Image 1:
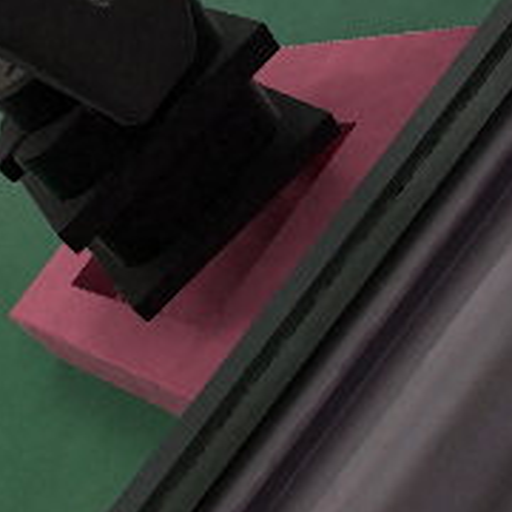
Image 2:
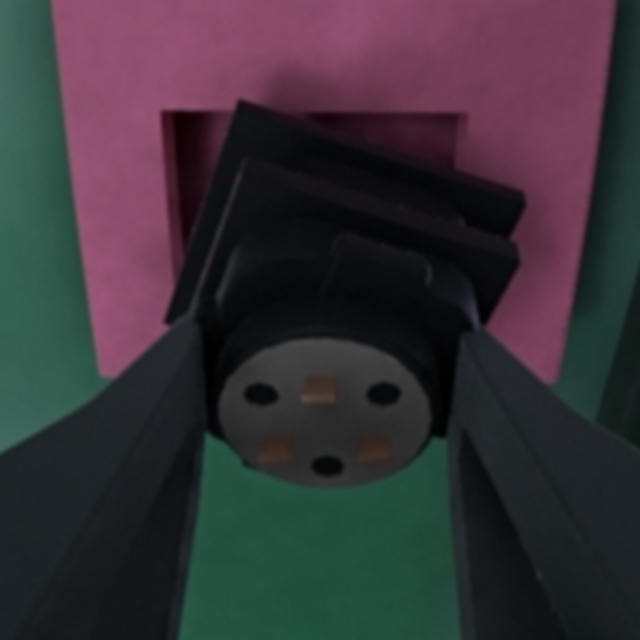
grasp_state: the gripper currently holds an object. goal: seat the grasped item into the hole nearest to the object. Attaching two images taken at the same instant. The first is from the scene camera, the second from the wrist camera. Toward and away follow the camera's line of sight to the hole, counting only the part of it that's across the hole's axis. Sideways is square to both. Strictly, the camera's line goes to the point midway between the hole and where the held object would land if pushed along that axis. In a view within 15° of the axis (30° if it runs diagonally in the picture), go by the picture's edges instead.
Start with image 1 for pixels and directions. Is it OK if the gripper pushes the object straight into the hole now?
No. Roll the object 19° counterclockwise, as seen from its back end. Shift the object 1.7 mm left and 3.5 mm away from the camera. Then slide it straight in.
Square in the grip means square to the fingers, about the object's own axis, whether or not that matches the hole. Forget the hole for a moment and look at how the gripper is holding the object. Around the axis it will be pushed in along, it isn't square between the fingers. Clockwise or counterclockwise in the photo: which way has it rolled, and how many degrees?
clockwise, 18 degrees
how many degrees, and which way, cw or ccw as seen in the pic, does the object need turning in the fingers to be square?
18° ccw
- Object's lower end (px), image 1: [191, 189]
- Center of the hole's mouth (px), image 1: [198, 212]
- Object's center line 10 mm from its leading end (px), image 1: [156, 148]
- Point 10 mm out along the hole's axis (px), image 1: [166, 173]
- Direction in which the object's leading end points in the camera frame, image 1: [0.62, 0.51, 0.59]
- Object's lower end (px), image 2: [337, 255]
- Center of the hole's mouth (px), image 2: [313, 233]
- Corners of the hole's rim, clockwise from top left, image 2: [159, 109], [468, 112], [448, 339], [177, 334]
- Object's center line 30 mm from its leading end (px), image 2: [326, 389]
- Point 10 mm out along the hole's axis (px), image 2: [311, 270]
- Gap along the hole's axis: 6.2 mm
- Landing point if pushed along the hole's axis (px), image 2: [337, 233]
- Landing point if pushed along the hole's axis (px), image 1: [211, 213]
